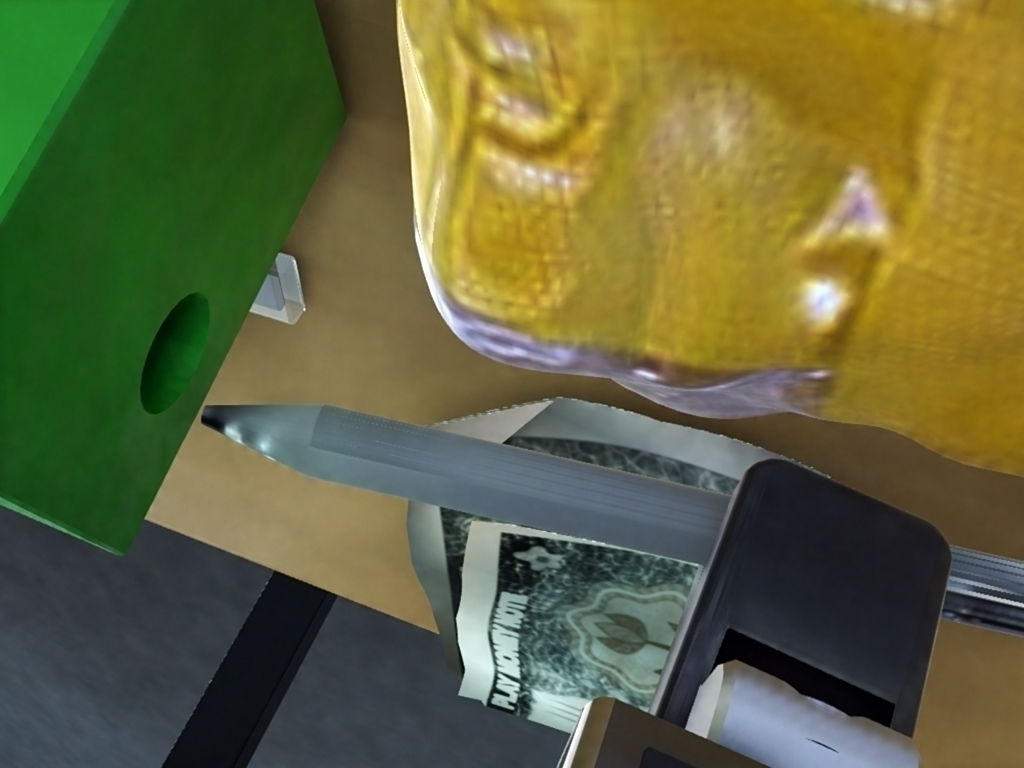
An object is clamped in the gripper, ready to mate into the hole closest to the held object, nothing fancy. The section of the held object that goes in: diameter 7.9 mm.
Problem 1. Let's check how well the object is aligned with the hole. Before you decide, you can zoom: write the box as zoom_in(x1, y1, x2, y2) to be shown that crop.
zoom_in(30, 70, 520, 560)
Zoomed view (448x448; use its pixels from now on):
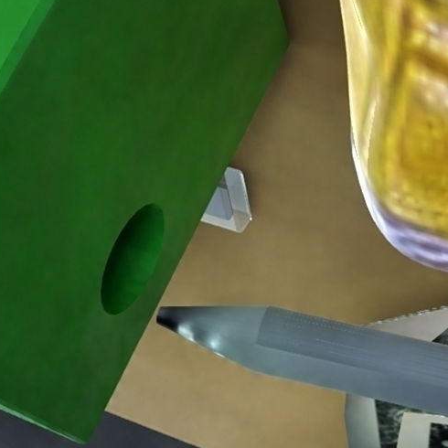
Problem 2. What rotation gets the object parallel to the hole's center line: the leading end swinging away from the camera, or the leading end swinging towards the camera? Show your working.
If it were straight, the object would be seen about 70° from end-on
It's seen about 76° from end-on
Its rear end leans 76 - 70 = 6° away from the camera, so its leading end points towards the camera
Answer: Away
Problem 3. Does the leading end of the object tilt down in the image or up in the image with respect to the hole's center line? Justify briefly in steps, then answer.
Leading end at (159, 315)
30 mm back along its center line: (418, 372)
If it were straight, that would be at (402, 415)
The difference has a component of 45.6 px up in the image
At about 9.02 px/mm, that's 45.6 / 9.02 = 5.1 mm
Its rear end leans asin(5.1 / 30) = 10° that way, so its leading end points down in the image
Answer: Down
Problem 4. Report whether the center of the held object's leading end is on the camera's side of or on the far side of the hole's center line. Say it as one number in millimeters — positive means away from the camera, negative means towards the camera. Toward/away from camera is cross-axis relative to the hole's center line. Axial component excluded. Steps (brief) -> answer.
Leading end at (159, 315), hole at (133, 259)
Gap along the axis ≈ 5.4 mm
Pushed straight in, it lands at (116, 297)
Its miss has a component of 0.7 px towards the camera
Scale that way ≈ 3.36 px/mm
Offset = 0.7 / 3.36 = 0.2 mm
Answer: -0.2
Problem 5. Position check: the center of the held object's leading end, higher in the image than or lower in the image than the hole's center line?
Lower
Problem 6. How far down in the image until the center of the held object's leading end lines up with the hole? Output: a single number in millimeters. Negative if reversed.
-4.7
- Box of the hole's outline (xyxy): [100, 203, 164, 315]
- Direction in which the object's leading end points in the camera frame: [-0.98, -0.21, 0.00]
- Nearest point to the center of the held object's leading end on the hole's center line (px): (176, 276)
